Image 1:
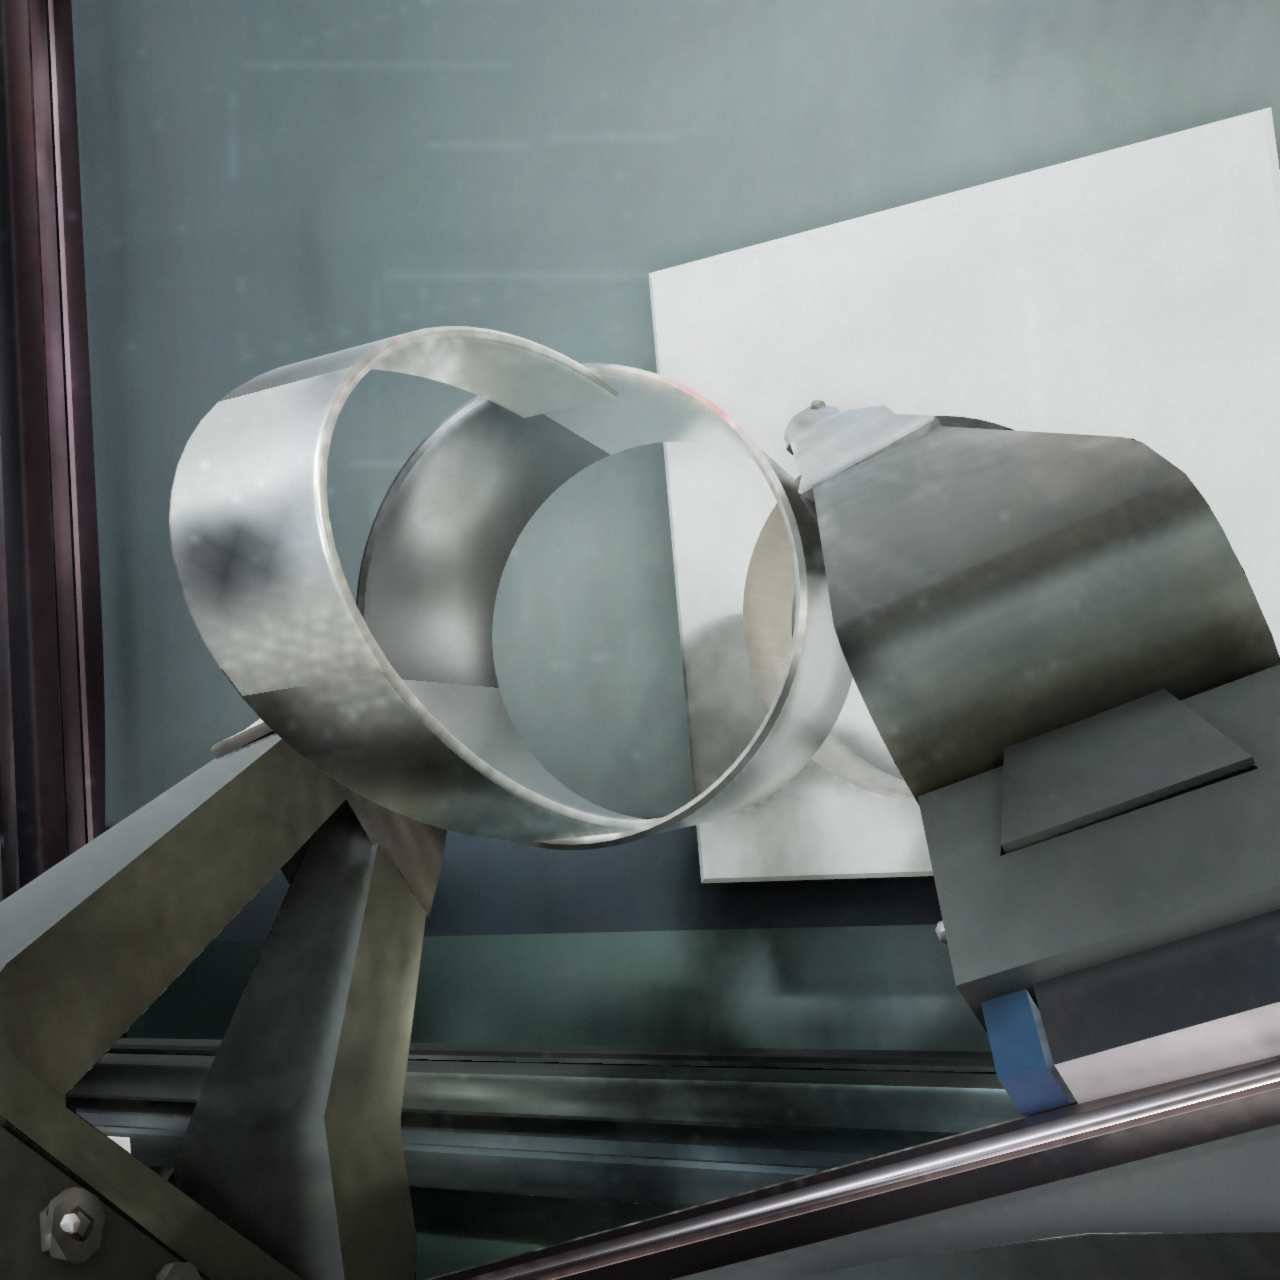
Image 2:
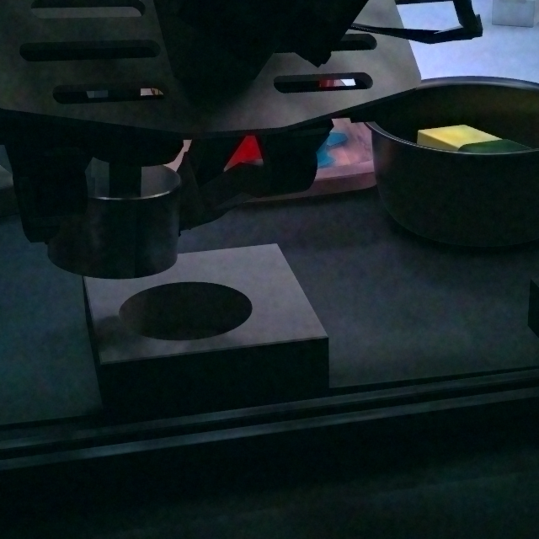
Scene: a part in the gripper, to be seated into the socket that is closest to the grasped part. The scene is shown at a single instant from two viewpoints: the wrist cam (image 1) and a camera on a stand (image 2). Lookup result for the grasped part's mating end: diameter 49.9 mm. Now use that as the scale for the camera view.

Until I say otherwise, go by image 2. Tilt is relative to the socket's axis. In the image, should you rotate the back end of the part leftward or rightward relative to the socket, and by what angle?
Leftward, 5.8°
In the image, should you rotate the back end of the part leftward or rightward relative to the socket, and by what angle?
Leftward, 5.8°
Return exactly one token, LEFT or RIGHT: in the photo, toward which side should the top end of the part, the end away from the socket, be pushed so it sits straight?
LEFT
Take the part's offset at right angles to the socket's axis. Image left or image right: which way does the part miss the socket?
Image left
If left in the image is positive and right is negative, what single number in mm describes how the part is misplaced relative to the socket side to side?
+26.9 mm
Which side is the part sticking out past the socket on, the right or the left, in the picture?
left
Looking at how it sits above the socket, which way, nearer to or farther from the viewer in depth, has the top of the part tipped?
Away from the viewer
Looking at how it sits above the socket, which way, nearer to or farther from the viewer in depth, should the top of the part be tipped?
Toward the viewer
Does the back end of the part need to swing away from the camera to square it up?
No
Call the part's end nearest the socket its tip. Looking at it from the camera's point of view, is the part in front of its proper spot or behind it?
front
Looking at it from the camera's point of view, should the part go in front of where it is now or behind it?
behind
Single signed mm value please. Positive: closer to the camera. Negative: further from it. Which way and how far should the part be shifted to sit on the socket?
-3.9
